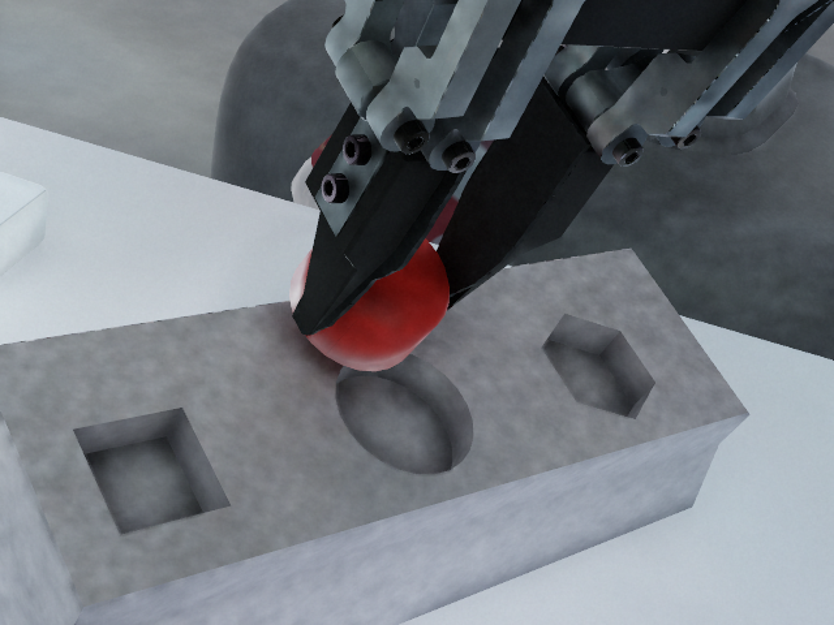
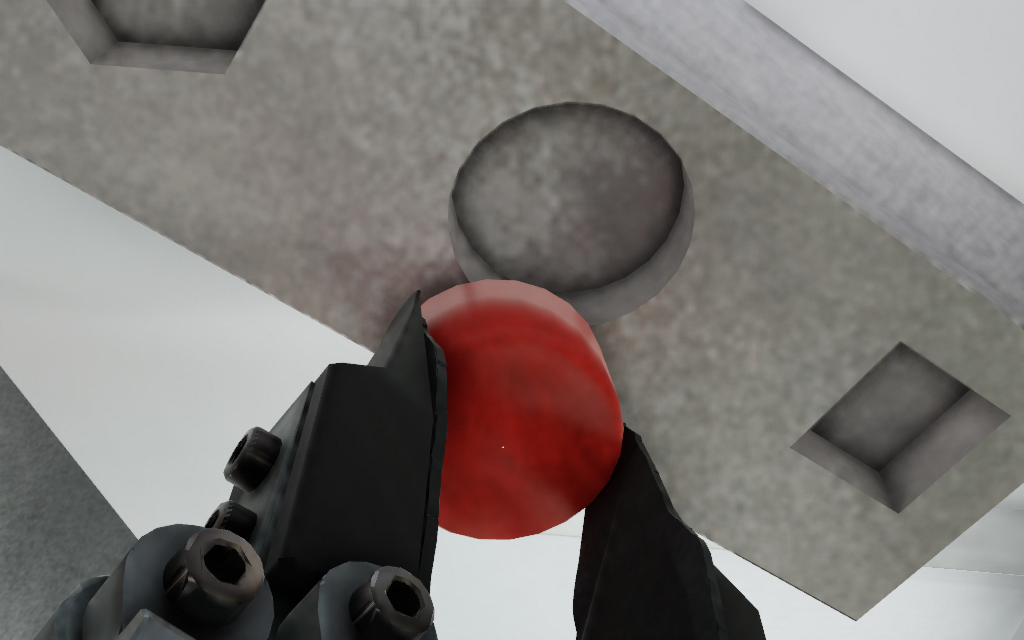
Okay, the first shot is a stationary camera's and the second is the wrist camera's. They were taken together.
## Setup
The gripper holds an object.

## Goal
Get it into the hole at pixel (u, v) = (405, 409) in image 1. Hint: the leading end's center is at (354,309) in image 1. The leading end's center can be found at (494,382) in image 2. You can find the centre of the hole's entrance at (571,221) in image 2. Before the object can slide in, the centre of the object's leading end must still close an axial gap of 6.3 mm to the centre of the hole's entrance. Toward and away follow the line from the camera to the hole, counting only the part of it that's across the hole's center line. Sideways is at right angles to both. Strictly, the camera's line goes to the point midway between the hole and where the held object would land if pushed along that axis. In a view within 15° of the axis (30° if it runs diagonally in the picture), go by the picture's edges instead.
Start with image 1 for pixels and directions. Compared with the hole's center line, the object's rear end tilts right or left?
right

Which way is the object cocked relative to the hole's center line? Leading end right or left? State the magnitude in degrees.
left, 6°

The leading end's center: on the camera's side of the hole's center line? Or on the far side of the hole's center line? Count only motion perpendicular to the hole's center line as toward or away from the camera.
far side

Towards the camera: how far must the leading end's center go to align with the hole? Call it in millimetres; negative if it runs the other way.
10.2

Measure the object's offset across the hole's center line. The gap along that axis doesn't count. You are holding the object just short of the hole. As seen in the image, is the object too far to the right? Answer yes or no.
No

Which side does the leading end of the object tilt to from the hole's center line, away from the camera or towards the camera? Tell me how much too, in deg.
away, 5°

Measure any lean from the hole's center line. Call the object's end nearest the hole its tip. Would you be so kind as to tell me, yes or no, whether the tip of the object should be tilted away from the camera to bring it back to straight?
No

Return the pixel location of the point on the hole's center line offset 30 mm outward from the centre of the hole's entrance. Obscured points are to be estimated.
(468,325)

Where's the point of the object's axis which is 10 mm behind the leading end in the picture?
(374,285)

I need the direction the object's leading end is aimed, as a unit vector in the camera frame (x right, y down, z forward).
[-0.48, 0.51, 0.71]

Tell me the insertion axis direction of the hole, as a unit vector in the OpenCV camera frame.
[-0.43, 0.62, 0.66]

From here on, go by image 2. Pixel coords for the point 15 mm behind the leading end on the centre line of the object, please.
(501,437)

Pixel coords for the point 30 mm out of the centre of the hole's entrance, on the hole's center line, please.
(584,338)

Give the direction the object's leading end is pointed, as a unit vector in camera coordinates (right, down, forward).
[-0.08, -0.41, 0.91]

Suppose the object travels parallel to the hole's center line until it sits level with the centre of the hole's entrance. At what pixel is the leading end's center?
(494,358)

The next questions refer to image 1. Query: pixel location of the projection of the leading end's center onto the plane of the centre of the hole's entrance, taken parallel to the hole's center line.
(342,326)

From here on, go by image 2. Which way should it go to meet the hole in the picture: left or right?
Right

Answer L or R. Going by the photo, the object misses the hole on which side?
L

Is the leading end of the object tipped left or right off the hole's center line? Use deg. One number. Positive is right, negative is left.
-5
